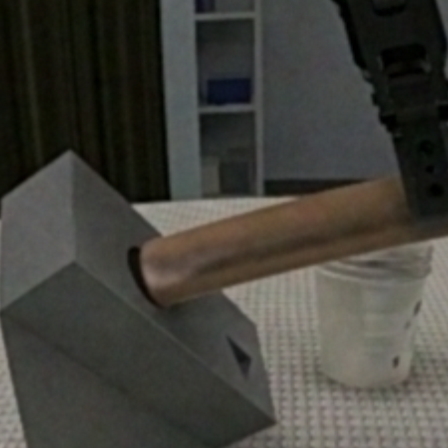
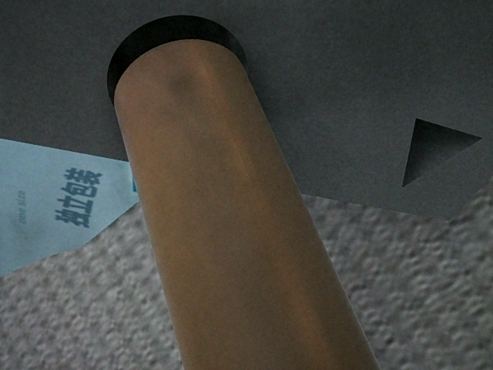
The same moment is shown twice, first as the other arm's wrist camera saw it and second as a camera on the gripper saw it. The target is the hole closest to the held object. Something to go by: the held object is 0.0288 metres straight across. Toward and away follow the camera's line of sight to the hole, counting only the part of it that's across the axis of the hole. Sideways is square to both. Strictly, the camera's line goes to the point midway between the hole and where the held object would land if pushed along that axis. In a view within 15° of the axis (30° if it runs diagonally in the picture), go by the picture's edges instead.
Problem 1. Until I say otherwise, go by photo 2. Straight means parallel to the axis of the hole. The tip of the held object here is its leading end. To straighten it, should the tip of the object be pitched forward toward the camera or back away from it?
The tip should be pitched back away from the camera.
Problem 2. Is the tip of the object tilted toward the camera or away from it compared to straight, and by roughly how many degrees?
Toward the camera, 12°
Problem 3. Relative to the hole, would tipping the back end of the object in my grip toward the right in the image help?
No
